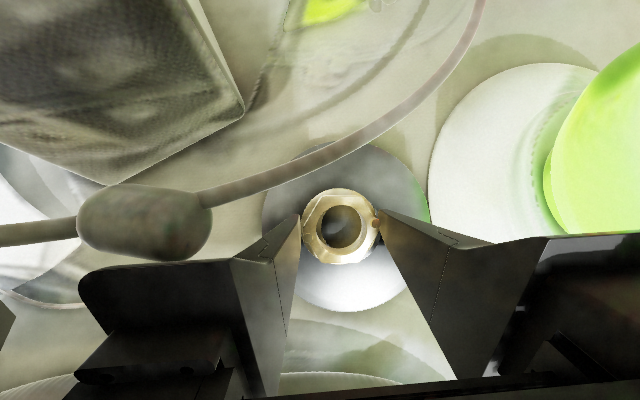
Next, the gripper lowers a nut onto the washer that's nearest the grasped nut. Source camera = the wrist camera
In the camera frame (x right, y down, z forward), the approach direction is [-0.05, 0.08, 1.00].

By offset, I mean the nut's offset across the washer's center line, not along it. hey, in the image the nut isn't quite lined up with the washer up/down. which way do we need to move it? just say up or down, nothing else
down
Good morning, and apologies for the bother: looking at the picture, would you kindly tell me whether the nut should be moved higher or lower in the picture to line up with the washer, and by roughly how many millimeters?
Lower, by 1.3 mm
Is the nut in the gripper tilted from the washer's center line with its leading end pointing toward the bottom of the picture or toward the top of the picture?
Up
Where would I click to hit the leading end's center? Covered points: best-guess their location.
(338, 225)
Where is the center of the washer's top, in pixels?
(346, 227)
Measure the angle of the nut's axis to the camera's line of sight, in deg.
16°
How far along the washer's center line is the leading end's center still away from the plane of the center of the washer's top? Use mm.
Hard to tell when looking along the axis: roughly 0 to 11 mm. A side view would settle it.
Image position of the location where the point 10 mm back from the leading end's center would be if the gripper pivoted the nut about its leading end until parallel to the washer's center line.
(341, 226)
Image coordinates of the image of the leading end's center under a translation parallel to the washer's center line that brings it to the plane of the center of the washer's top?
(337, 225)
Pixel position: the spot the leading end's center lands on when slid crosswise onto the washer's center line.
(348, 227)
